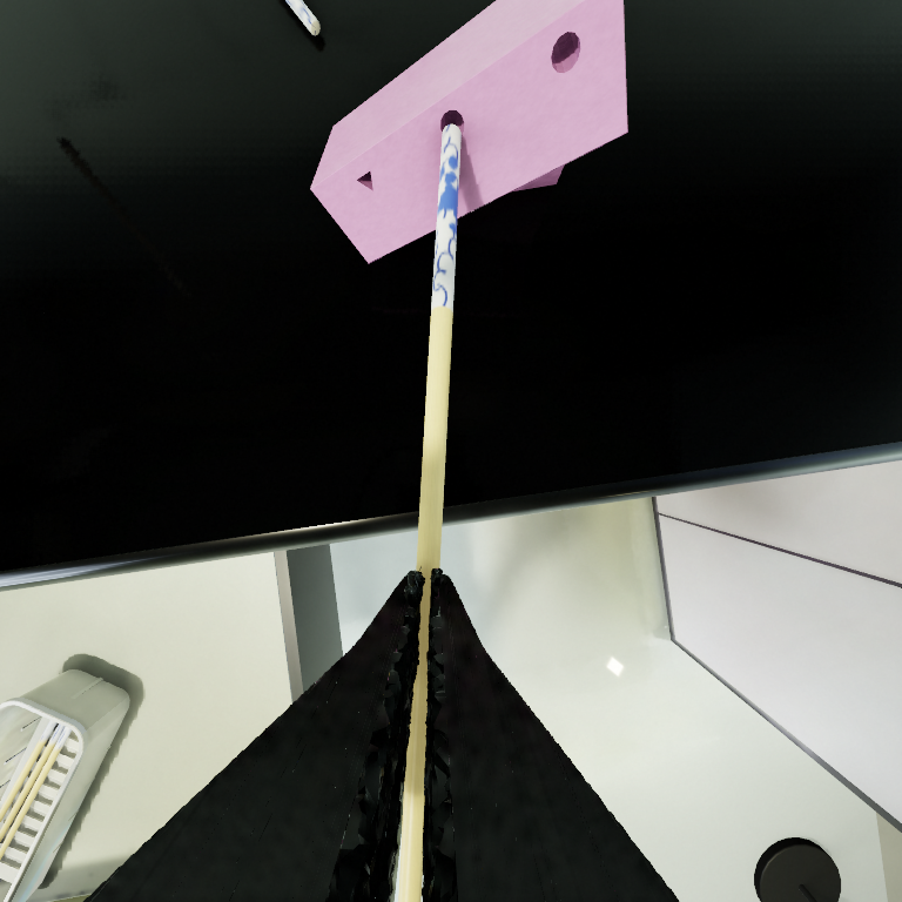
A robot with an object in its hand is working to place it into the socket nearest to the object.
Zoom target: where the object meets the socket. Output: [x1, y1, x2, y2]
[400, 80, 520, 200]
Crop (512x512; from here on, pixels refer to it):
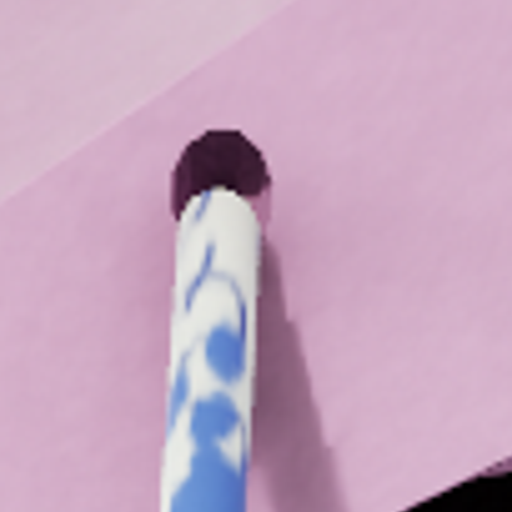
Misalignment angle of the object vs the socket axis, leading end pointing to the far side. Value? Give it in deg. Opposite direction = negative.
-13
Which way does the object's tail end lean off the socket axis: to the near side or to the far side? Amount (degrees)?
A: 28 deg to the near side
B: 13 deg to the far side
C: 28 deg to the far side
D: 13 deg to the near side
B
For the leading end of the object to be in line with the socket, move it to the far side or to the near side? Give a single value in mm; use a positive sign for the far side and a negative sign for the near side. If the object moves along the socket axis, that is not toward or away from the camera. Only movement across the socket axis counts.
-1.9
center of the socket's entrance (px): (221, 196)
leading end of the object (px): (219, 228)
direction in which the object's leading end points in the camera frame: [0.04, -0.98, 0.21]
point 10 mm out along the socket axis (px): (217, 257)
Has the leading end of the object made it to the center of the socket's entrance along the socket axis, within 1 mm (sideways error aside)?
yes
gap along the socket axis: 0.7 mm
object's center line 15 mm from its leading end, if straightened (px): (212, 321)
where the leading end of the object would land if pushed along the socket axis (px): (219, 224)
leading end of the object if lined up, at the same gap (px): (221, 200)
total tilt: 13 deg
